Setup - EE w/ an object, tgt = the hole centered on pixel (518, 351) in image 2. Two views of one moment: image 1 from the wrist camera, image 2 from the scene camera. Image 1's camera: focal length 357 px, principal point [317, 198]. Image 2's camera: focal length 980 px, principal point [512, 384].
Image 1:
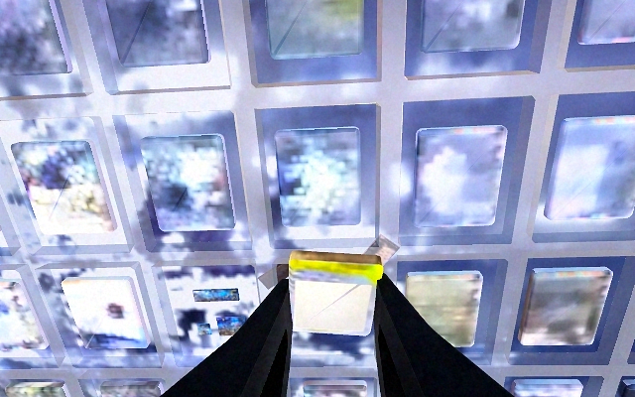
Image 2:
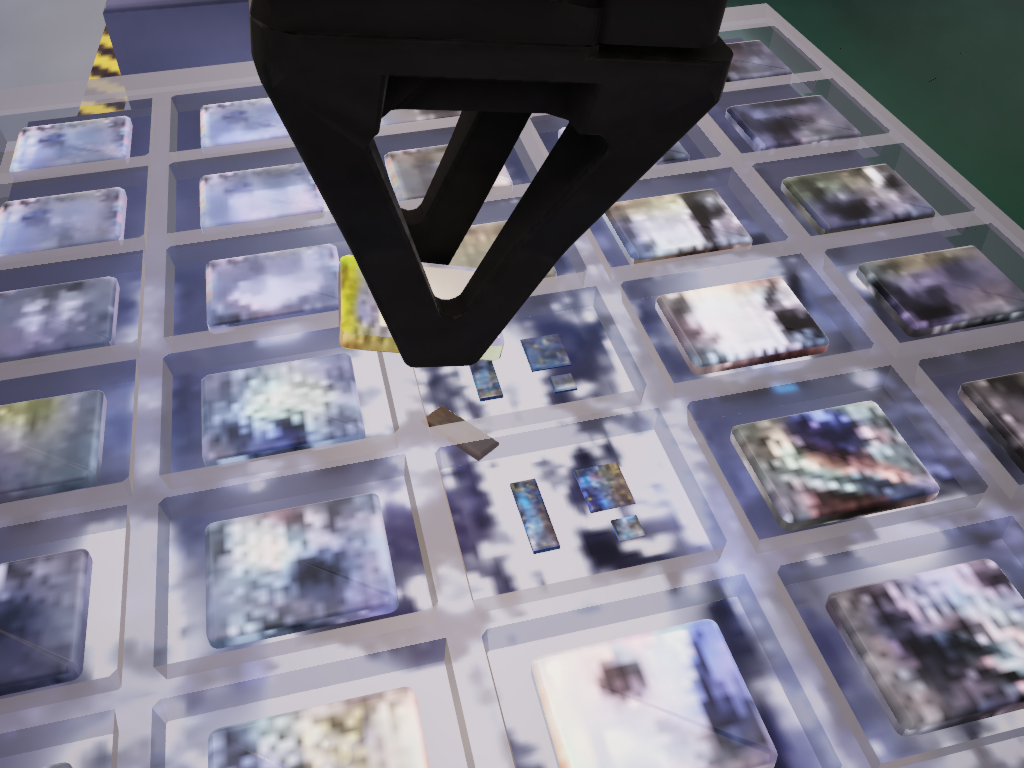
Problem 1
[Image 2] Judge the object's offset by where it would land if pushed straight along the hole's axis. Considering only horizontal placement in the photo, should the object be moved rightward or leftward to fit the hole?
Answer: It should be moved rightward.

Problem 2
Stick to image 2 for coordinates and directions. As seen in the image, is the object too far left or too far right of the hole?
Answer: Too far left

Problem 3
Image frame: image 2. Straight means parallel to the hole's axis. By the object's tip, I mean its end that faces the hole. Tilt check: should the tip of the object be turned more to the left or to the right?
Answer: right

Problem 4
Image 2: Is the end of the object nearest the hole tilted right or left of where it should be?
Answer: left

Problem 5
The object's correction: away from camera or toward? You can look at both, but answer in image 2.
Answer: Away from the camera.

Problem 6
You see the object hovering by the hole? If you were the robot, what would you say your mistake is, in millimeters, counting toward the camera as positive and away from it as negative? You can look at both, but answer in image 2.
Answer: +1 mm

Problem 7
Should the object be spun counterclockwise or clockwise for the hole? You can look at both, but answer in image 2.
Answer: Counterclockwise

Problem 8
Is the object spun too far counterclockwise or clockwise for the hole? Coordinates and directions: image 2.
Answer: Clockwise
